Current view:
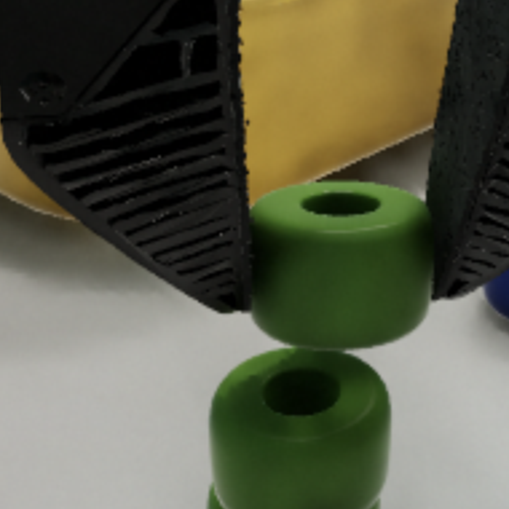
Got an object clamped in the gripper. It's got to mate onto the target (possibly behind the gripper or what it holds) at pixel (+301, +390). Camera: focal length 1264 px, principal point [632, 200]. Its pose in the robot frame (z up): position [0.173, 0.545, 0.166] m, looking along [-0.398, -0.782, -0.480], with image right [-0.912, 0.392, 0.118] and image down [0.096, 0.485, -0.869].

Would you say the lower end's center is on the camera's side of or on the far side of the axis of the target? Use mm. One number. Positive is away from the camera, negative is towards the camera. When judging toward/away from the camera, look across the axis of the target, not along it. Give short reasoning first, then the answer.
Lower end at [340, 319], target at [301, 390]
Gap along the axis ≈ 10.6 mm
Pushed straight on, it lands at [340, 374]
Its miss has a component of 15.1 px away from the camera
Scale that way ≈ 3.89 px/mm
Offset = 15.1 / 3.89 = 3.9 mm
So: 3.9
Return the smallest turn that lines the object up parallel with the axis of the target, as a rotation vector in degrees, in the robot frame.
[-12, 2, 0]
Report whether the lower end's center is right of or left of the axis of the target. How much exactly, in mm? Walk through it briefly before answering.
Lower end at [340, 319], target at [301, 390]
Gap along the axis ≈ 10.6 mm
Pushed straight on, it lands at [340, 374]
Its miss has a component of 38.7 px right
Scale that way ≈ 6.52 px/mm
Offset = 38.7 / 6.52 = 5.9 mm
So: 5.9 mm right
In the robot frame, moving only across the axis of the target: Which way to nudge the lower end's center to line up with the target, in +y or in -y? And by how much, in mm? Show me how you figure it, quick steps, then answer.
Move right ≈ -5.9 mm, along [-0.98, 0.19, 0.00]
Move away from the camera ≈ -3.9 mm, along [-0.19, -0.98, 0.00]
y: -5.9 × 0.19 + -3.9 × -0.98 = 2.7 mm
So: 2.7 mm +y
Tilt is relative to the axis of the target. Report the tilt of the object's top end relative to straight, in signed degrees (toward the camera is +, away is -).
-12°
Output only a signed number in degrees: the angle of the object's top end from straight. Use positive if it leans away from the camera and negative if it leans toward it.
12
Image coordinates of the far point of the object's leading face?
[339, 288]
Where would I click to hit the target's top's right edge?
[386, 387]
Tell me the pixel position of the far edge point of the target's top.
[302, 341]
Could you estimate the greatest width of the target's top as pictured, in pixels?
170
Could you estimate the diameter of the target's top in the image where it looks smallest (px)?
102
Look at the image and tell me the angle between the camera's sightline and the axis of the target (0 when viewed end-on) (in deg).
52
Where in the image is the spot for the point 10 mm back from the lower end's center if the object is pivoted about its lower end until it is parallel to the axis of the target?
[341, 265]
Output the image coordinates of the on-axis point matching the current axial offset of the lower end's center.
[300, 335]
